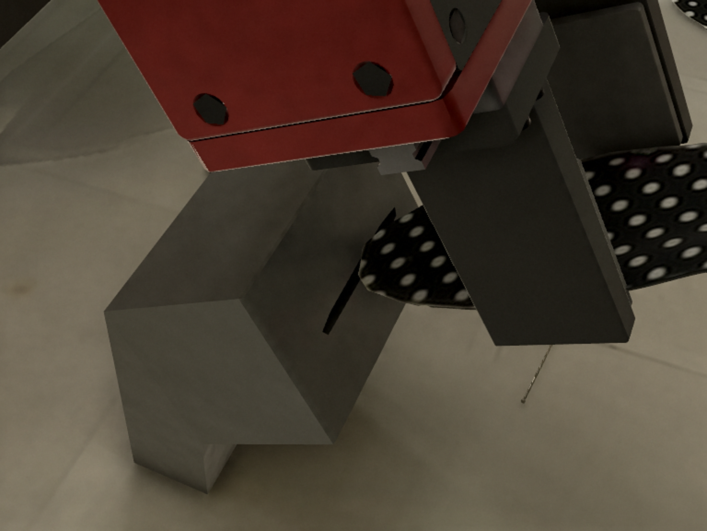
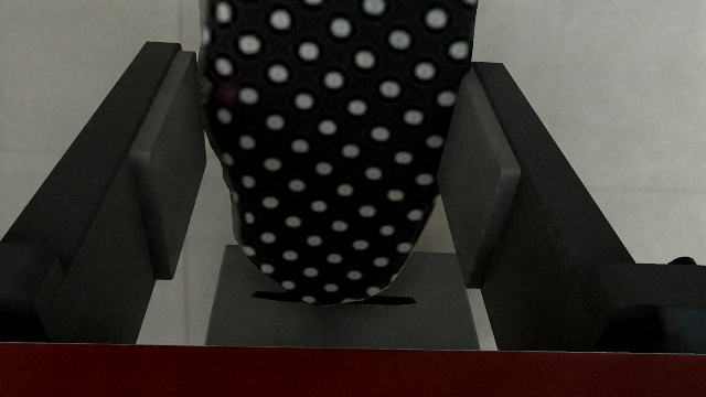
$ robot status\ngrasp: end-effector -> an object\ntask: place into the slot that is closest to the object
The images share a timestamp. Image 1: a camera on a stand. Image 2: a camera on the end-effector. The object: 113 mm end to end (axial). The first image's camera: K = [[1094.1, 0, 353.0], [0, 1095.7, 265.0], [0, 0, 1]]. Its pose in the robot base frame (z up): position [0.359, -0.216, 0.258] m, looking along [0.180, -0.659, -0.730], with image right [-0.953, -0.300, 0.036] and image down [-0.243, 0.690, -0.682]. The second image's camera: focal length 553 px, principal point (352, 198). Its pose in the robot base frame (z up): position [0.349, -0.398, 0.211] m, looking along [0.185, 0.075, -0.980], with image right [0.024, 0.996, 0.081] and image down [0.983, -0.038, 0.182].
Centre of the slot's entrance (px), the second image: (334, 298)
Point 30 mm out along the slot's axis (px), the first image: (469, 255)
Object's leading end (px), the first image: (363, 251)
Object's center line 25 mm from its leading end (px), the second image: (328, 240)
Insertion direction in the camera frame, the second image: [-0.08, 0.76, 0.64]
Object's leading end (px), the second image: (324, 304)

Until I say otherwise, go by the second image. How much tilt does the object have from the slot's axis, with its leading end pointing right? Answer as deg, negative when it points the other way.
1
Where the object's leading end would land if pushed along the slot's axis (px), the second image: (324, 306)
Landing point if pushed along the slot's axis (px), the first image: (360, 251)
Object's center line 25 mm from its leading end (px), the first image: (452, 240)

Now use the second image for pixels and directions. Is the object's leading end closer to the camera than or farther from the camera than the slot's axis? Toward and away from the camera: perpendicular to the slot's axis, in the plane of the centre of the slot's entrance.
Closer

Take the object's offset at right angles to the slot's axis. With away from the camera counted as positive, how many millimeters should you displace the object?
3 mm
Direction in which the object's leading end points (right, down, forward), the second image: [-0.07, 0.77, 0.64]
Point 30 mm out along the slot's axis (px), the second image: (341, 221)
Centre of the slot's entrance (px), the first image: (361, 267)
